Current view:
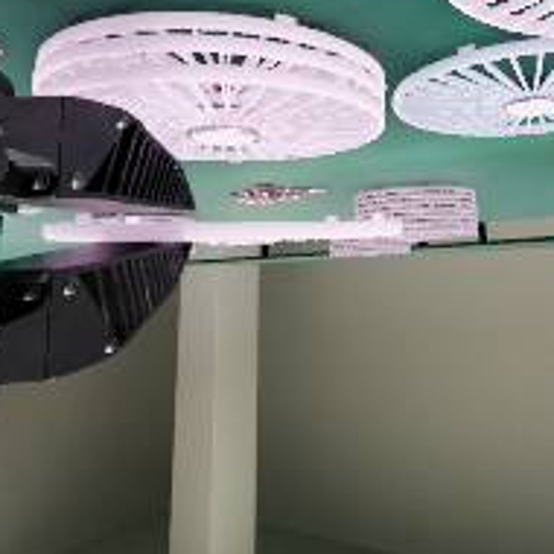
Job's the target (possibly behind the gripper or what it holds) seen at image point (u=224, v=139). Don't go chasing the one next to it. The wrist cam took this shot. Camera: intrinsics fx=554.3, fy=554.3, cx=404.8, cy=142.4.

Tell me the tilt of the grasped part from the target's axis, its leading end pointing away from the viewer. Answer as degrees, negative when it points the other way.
-5

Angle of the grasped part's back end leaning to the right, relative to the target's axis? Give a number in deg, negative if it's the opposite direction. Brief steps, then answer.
Leading end at (239, 215)
10 mm back along its center line: (238, 238)
If it were straight, that would be at (238, 238)
The difference has a component of 0.3 px to the left
At about 2.44 px/mm, that's 0.3 / 2.44 = 0.1 mm
Its back end leans asin(0.1 / 10) = 1° that way, so its leading end points to the right
=> -1
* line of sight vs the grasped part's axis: 89°
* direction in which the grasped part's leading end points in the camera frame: [-0.01, -0.99, 0.14]
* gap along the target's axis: 33.2 mm
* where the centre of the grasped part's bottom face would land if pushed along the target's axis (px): (240, 140)
